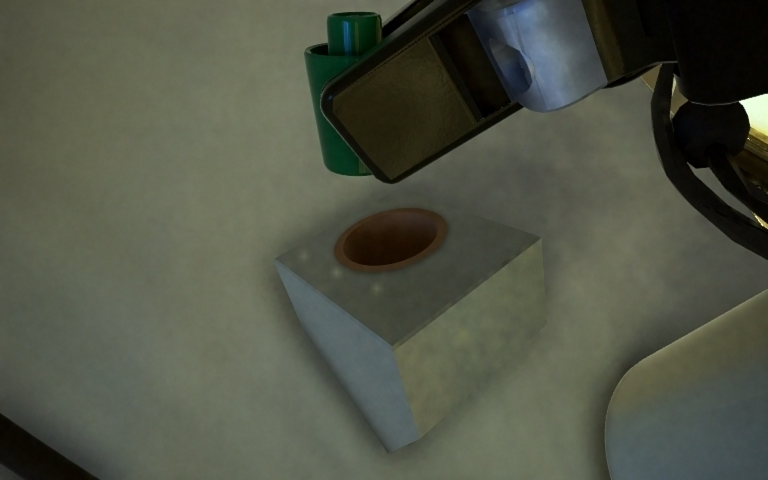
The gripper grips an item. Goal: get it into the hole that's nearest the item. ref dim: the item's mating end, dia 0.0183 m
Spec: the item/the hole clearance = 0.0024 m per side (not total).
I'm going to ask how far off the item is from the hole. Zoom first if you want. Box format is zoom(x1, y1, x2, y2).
zoom(180, 0, 620, 440)
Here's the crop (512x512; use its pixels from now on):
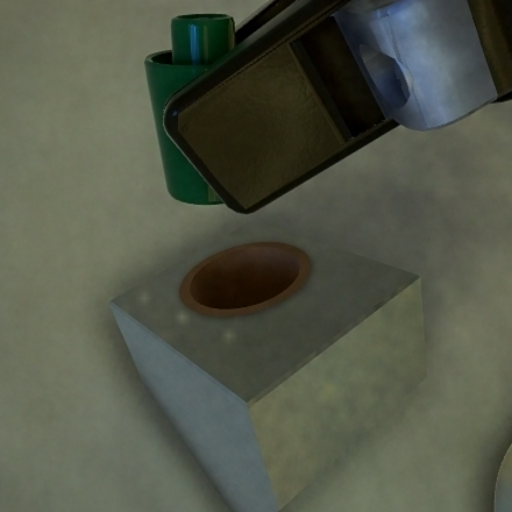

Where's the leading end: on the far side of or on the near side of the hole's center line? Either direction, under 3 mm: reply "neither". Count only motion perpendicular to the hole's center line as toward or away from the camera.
Near side

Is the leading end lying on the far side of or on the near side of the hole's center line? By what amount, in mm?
Near side, 4.3 mm

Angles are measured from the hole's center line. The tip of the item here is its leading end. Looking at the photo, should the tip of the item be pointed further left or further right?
It should be pointed further right.

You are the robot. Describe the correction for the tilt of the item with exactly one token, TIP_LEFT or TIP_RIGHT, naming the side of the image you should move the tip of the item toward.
TIP_RIGHT

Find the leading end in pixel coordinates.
[210, 188]

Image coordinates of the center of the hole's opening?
[244, 275]

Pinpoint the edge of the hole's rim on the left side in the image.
[189, 290]

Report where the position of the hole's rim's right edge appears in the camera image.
[298, 260]

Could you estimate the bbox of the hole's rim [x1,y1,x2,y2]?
[190, 246, 299, 309]

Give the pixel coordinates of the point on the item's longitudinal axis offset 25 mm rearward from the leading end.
[203, 35]

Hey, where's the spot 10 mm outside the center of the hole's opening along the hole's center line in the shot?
[232, 233]

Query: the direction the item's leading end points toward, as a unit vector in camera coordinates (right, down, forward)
[0.02, 0.86, 0.51]

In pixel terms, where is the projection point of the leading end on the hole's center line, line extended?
[217, 178]

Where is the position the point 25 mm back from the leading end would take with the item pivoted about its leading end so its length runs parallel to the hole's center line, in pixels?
[169, 40]

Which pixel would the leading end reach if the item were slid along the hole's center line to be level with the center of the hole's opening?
[238, 288]
